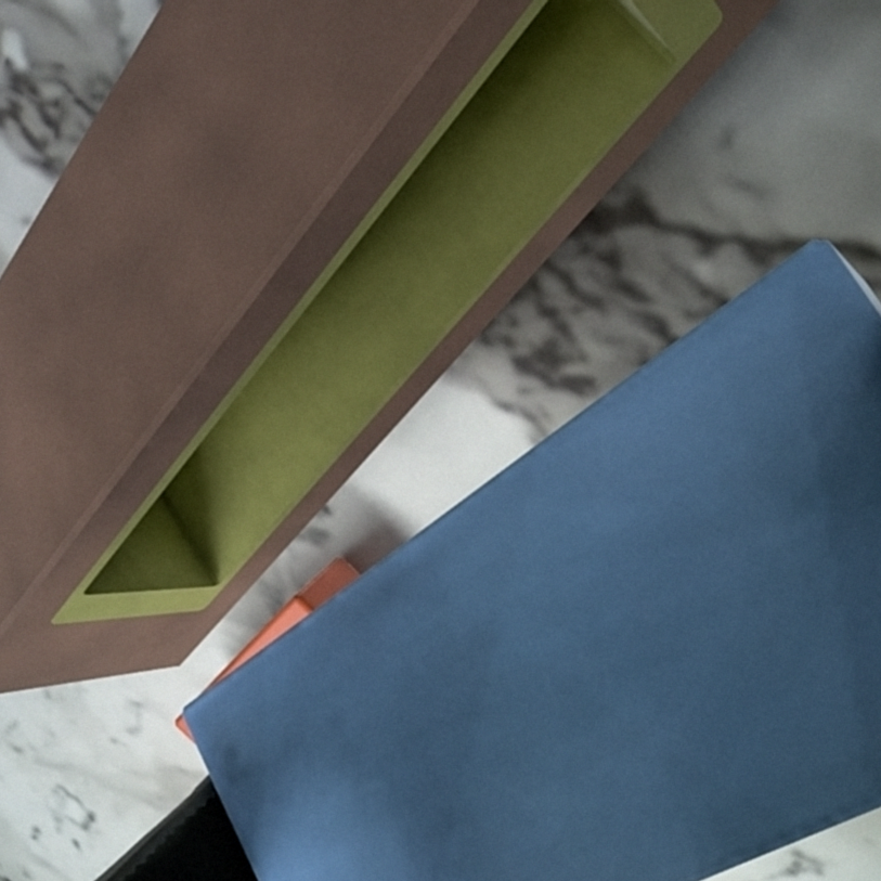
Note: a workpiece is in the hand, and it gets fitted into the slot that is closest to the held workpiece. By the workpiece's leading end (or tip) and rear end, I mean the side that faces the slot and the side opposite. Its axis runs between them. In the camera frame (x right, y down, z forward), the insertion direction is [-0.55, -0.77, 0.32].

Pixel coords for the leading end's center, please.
(479, 518)

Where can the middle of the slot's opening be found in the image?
(354, 350)

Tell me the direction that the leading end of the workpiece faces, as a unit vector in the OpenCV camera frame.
[-0.47, -0.86, 0.20]

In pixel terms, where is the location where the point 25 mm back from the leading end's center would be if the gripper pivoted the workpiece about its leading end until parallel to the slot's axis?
(687, 802)

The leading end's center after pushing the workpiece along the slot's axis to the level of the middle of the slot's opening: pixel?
(364, 359)

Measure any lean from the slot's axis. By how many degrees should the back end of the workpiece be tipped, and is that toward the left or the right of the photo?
6.7°, toward the right.

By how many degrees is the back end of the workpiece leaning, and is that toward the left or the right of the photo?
6.7°, toward the left.

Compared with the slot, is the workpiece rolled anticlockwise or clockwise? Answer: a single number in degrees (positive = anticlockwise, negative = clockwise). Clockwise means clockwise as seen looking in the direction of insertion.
1.2

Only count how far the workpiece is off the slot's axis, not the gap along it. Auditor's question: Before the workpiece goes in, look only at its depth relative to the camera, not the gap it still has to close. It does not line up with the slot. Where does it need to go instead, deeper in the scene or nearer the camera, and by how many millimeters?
Nearer the camera, 2.0 mm

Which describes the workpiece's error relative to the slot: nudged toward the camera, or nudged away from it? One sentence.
It's nudged away from the camera.

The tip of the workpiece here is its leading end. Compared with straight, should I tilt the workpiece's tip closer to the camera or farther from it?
Farther from the camera.

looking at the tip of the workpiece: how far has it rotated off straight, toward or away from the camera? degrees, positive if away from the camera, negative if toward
-6.6°

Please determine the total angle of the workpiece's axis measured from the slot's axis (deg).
9.4°
